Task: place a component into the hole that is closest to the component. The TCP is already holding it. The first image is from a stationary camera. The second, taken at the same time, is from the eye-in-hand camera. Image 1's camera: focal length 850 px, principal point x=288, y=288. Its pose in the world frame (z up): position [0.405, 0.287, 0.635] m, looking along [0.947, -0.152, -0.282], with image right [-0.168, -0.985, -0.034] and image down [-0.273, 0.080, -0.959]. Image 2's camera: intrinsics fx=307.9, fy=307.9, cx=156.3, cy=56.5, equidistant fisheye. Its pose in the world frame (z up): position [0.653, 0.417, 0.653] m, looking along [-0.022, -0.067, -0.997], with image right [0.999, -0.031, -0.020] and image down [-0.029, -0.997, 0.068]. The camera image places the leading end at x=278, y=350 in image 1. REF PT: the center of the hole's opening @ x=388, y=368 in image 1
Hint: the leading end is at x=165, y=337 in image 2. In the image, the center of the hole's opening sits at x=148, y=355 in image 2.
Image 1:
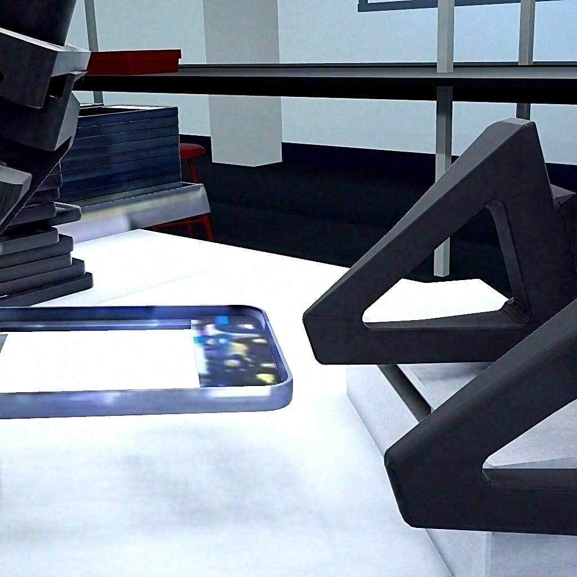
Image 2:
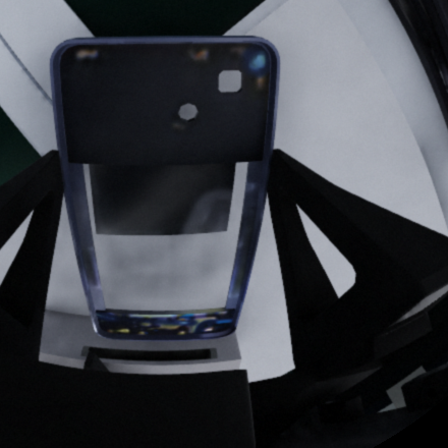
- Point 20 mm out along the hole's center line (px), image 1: x=324, y=374
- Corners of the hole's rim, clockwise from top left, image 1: x=357, y=315, x=431, y=407, x=431, y=438, x=357, y=338
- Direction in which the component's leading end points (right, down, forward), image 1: [0.99, -0.01, 0.15]
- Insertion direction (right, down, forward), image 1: [0.99, -0.08, 0.15]
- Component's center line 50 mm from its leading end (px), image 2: x=165, y=287
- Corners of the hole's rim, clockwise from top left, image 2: x=89, y=346, x=210, y=348, x=211, y=358, x=86, y=356
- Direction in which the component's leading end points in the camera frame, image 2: [0.01, 0.99, 0.13]
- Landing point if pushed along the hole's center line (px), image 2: x=166, y=361
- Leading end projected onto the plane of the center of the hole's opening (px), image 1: x=379, y=340

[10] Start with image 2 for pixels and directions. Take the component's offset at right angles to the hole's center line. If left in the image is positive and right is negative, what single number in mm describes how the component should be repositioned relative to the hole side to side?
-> +10.7 mm

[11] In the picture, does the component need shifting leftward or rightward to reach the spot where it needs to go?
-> It needs shifting leftward.

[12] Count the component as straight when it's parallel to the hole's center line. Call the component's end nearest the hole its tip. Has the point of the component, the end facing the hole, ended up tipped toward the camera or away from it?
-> Away from it

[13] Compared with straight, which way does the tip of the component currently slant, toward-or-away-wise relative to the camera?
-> Away from the camera

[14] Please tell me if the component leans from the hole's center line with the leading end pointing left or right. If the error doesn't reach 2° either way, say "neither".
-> neither

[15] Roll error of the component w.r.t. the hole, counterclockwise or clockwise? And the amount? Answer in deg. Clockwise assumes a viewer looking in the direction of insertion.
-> 0°

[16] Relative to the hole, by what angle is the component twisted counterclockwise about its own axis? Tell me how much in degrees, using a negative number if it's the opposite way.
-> 0

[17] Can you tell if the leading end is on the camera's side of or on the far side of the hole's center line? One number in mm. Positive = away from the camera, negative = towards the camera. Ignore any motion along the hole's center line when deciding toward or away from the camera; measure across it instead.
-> -5.7

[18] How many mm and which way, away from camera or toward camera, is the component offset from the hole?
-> 5.7 mm toward the camera.

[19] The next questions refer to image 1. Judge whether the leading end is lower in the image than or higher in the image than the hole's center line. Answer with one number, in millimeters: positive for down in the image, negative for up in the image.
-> -8.7

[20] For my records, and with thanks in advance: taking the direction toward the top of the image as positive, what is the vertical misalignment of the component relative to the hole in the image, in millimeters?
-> +8.7 mm
